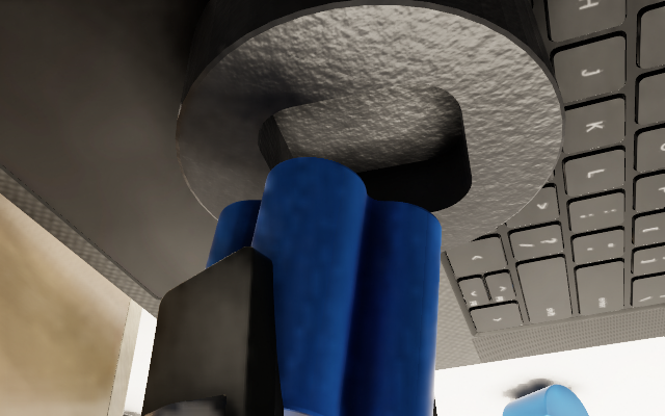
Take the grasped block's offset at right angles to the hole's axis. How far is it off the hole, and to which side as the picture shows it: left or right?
9 mm to the left
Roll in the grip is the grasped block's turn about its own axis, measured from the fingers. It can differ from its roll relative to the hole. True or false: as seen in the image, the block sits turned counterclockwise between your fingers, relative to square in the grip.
True
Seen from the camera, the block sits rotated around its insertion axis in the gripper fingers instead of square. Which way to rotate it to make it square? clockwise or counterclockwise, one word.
clockwise
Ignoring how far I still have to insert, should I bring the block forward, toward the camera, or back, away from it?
I should bring it back.
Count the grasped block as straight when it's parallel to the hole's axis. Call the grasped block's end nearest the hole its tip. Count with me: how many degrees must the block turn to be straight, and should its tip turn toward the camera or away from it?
3.8 degrees, away from the camera.
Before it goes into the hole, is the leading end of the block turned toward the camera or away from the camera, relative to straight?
toward
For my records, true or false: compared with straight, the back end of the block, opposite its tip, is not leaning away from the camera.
False
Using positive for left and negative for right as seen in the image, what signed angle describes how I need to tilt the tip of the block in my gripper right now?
8.1°
